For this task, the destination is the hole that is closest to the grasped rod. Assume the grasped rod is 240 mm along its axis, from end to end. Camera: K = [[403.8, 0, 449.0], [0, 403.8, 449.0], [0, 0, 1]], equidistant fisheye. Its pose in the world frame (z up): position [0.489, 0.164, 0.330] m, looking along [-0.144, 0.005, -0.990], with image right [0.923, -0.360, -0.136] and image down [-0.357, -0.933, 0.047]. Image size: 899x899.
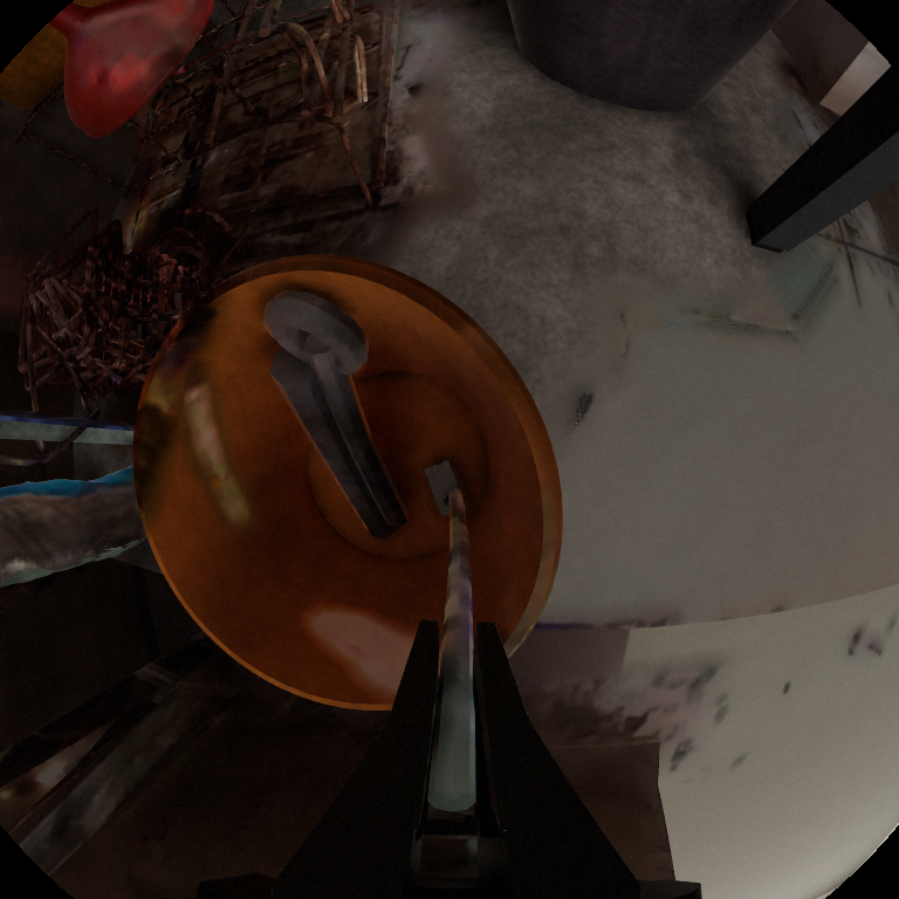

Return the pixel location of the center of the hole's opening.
(450, 500)
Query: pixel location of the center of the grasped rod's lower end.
(455, 495)
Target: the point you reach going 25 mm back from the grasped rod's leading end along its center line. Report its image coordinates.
(455, 505)
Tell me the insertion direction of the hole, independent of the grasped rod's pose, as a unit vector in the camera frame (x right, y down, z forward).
[0.14, -0.05, 0.99]
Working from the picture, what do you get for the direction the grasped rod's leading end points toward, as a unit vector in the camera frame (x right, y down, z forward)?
[0.02, -0.17, 0.98]
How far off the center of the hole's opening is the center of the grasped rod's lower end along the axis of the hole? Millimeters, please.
Unclear when looking along the axis: probably 0 to 11 mm. A side view would help.
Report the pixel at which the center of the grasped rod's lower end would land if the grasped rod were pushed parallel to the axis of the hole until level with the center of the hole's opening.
(456, 494)
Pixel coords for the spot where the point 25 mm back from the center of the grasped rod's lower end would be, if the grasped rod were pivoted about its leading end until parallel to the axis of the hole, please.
(451, 500)
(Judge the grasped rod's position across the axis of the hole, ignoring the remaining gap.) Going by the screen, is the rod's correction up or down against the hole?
The correction is down on the screen.
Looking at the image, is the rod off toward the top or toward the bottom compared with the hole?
It's off toward the top of the image.
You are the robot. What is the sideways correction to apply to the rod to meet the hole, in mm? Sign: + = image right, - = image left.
-4.1 mm
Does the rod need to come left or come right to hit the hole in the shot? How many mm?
Left, 4.1 mm
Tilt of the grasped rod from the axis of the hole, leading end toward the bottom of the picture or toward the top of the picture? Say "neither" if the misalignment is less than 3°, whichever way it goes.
Up
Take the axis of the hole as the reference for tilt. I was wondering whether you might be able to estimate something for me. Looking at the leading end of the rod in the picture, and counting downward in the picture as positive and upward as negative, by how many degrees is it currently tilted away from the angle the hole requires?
-7°
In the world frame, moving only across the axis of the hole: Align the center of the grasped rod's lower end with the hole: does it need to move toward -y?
Yes
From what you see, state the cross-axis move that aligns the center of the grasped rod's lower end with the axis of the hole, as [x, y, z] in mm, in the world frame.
[-5.6, -3.3, 0.0]
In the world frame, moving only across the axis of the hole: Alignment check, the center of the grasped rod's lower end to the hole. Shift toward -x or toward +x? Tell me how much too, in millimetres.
5.6 mm -x
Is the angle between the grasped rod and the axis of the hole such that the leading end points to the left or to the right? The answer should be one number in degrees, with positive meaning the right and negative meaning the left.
-7
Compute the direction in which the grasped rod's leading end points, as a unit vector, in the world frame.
[-0.06, 0.16, -0.99]
